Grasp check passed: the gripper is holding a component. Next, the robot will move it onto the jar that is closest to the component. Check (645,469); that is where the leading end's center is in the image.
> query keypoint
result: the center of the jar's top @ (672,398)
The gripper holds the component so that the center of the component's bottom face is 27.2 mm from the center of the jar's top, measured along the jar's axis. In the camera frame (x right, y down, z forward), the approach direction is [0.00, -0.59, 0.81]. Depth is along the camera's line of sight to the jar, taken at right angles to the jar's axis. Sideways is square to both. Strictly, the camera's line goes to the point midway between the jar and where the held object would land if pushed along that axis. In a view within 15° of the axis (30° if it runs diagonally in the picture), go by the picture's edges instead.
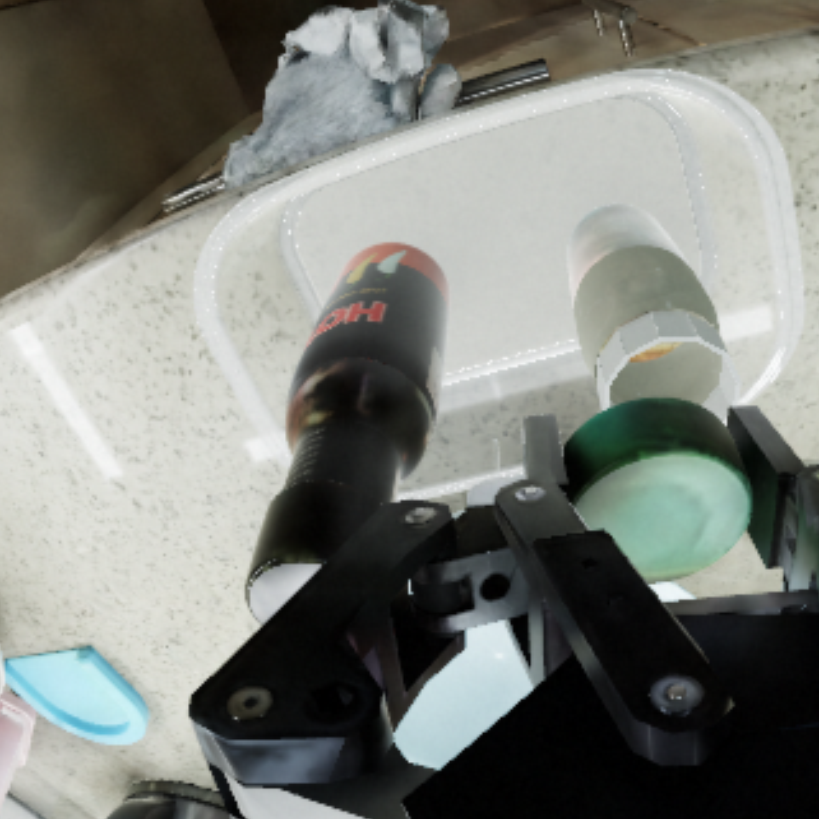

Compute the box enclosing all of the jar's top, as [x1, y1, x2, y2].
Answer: [603, 336, 740, 455]
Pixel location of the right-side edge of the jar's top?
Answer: (740,377)
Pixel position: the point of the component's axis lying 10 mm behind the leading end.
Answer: (652,500)
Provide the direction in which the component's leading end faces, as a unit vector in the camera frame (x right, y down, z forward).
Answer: [-0.01, -0.63, 0.78]
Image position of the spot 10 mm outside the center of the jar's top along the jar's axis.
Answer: (680,421)
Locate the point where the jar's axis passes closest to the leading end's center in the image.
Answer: (695,464)
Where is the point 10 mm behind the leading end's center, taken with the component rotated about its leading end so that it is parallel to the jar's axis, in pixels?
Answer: (652,498)
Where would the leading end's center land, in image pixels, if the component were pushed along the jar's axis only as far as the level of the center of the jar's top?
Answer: (627,402)
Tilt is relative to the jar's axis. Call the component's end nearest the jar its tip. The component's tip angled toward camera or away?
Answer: toward
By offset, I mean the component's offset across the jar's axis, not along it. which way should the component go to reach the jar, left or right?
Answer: right
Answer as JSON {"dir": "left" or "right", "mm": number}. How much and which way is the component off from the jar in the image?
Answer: {"dir": "left", "mm": 11.3}
